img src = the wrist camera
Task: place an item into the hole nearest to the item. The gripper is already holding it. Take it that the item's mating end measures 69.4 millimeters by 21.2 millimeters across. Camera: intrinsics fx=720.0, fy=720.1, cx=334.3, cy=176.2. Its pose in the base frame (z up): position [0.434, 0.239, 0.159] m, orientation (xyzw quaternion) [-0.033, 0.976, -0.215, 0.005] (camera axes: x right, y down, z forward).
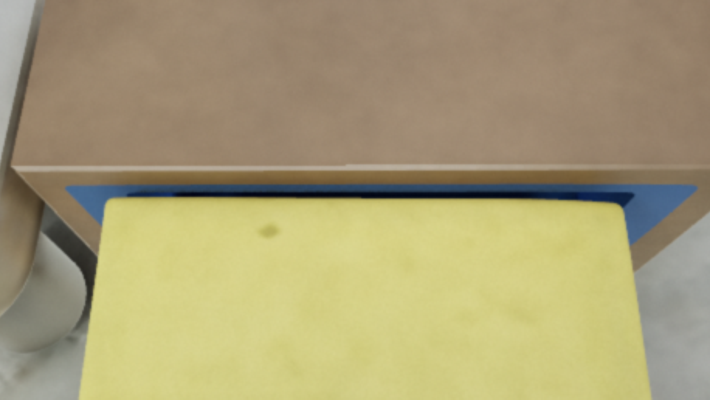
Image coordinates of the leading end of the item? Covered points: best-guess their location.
(361, 221)
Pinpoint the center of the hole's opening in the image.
(377, 222)
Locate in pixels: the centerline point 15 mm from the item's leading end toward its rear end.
(361, 323)
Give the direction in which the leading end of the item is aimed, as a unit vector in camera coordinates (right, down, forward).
[0.01, -0.92, 0.40]
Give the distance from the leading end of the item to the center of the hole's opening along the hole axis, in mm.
2
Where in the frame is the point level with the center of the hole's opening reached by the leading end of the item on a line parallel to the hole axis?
(361, 208)
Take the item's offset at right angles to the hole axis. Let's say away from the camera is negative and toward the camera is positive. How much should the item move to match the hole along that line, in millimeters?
-6 mm
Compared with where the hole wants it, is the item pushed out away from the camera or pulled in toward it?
Pulled in
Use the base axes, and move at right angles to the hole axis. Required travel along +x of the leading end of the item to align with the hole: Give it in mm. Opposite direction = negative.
-3
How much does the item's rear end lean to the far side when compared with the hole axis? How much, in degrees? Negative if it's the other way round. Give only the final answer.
1
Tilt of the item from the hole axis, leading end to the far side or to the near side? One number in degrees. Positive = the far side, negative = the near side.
-1
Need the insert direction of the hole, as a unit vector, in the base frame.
[0.07, -1.00, 0.00]
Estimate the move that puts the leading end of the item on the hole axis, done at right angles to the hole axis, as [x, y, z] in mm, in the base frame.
[-2.7, -0.2, -6.0]
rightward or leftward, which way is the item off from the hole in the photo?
leftward
